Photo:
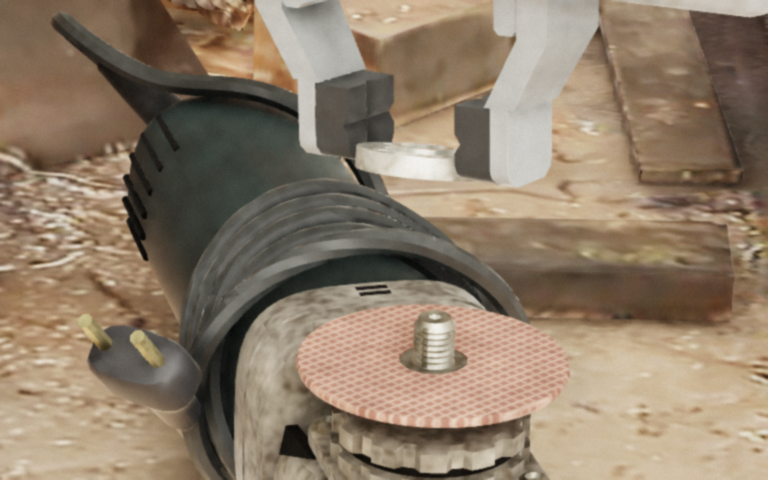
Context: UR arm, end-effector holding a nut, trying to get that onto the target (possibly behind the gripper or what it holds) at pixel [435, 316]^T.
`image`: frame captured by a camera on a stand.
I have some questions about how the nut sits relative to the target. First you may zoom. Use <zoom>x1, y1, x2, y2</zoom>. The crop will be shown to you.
<zoom>260, 60, 580, 380</zoom>
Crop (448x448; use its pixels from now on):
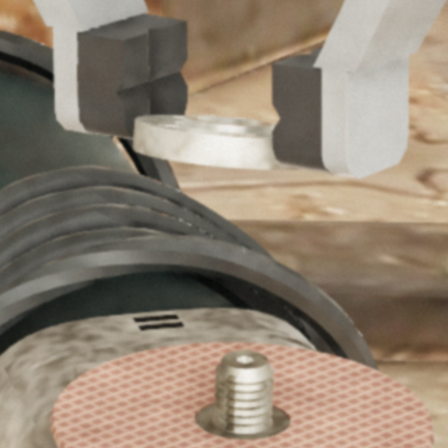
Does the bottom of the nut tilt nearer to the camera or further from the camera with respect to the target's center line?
Nearer
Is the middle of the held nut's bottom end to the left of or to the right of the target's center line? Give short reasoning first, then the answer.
Bottom at [224, 157], target at [245, 359]
Gap along the axis ≈ 35.5 mm
Pushed straight on, it lands at [217, 357]
Its miss has a component of 28.3 px to the left
Scale that way ≈ 6.05 px/mm
Offset = 28.3 / 6.05 = 4.7 mm
So: Left
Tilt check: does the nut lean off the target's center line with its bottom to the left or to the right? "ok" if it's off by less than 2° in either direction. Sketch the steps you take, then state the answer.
Bottom at [224, 157]
10 mm back along its center line: [230, 96]
If it were straight, that would be at [226, 99]
The difference has a component of 3.3 px to the right
At about 6.19 px/mm, that's 3.3 / 6.19 = 0.5 mm
Its back end leans asin(0.5 / 10) = 3° that way, so its bottom points to the left
So: Left
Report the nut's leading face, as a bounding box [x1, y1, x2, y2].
[132, 144, 315, 170]
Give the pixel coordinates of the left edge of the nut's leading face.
[132, 148]
